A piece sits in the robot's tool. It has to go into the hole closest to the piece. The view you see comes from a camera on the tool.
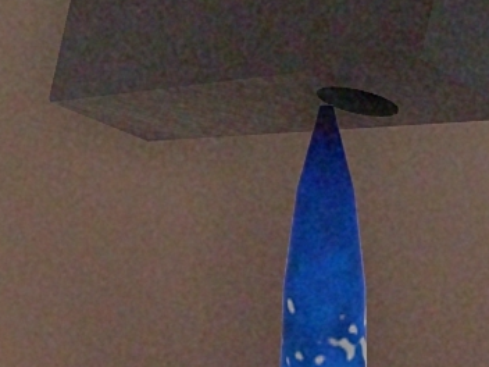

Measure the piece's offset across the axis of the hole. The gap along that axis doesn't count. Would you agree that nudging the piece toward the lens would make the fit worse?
No
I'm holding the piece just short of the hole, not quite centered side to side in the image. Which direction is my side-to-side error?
Leftward.
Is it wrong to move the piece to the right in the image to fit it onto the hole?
No
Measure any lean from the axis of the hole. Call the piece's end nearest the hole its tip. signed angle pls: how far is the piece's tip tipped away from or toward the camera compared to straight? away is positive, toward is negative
-13°
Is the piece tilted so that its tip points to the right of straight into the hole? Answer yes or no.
no
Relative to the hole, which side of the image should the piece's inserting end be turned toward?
Right
